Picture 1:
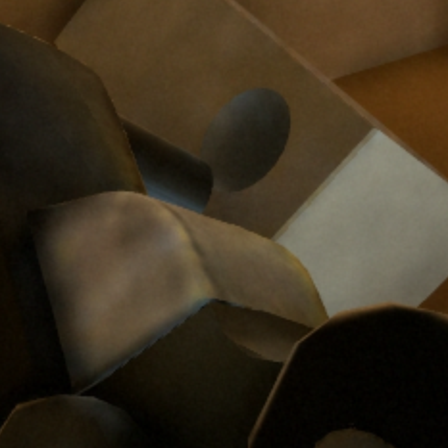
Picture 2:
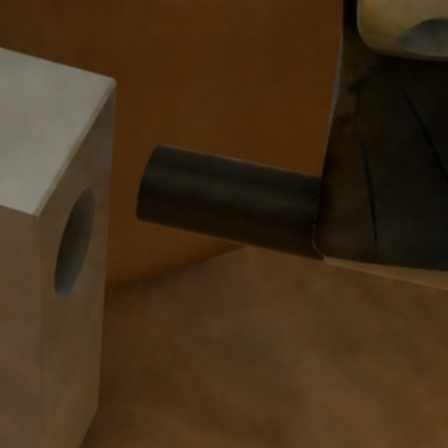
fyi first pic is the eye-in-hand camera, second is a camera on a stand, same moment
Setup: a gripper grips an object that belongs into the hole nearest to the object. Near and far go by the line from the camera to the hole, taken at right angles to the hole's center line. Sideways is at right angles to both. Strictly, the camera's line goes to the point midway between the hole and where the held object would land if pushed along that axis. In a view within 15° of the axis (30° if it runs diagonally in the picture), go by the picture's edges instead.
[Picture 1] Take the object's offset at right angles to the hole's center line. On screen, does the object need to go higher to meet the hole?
Yes
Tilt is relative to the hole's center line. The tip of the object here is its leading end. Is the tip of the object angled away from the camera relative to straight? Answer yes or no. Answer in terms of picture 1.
yes
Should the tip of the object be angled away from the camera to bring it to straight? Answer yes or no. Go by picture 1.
no
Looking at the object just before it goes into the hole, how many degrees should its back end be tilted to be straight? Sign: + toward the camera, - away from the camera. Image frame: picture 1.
-4°
